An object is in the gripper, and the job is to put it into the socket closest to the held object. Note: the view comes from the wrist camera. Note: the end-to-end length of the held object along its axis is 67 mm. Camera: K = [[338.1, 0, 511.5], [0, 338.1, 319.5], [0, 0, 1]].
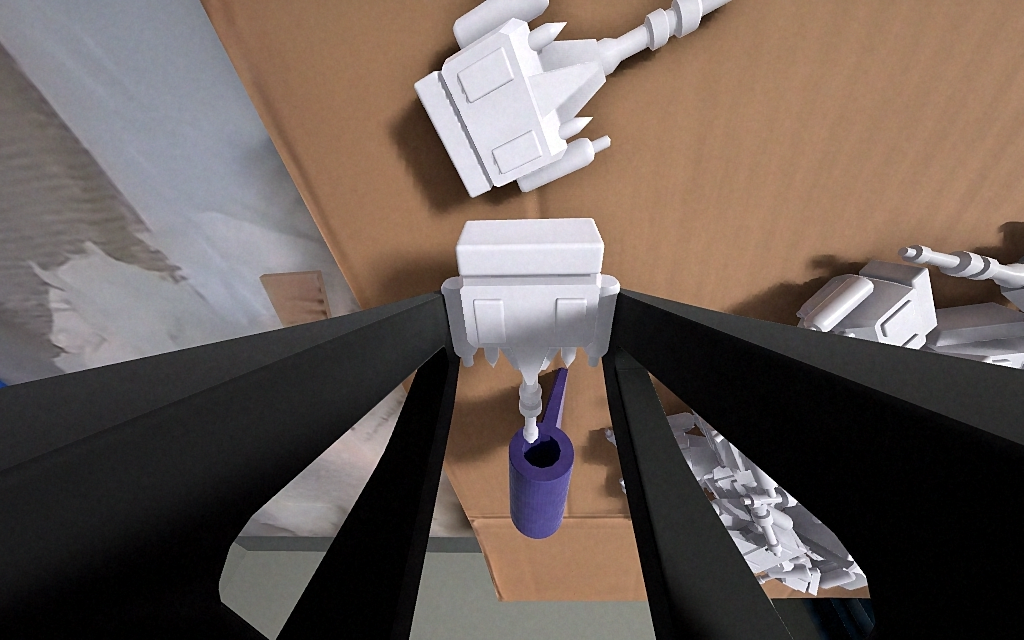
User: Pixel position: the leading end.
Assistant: [530, 439]

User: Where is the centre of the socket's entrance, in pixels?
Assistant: [541, 449]

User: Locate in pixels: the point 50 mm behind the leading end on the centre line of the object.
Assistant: [529, 299]

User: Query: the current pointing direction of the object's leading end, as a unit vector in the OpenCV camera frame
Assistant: [0.04, 0.80, 0.60]

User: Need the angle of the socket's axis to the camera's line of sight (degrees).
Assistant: 32 degrees

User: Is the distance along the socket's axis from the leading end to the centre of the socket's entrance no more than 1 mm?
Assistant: No

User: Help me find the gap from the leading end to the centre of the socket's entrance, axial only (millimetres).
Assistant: 4.3 mm

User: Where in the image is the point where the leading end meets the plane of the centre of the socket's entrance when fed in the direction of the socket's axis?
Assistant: [530, 448]

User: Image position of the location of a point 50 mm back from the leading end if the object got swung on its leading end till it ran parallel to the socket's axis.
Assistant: [537, 300]

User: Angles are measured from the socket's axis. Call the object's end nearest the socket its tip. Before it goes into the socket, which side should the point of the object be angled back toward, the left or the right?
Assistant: It should be angled back toward the left.

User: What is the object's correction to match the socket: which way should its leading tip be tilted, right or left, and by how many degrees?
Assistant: Left, 2 degrees

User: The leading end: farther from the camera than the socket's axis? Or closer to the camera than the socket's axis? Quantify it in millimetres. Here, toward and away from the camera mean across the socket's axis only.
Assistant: Farther, 0.2 mm

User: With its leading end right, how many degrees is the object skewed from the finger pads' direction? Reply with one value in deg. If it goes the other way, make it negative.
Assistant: 0
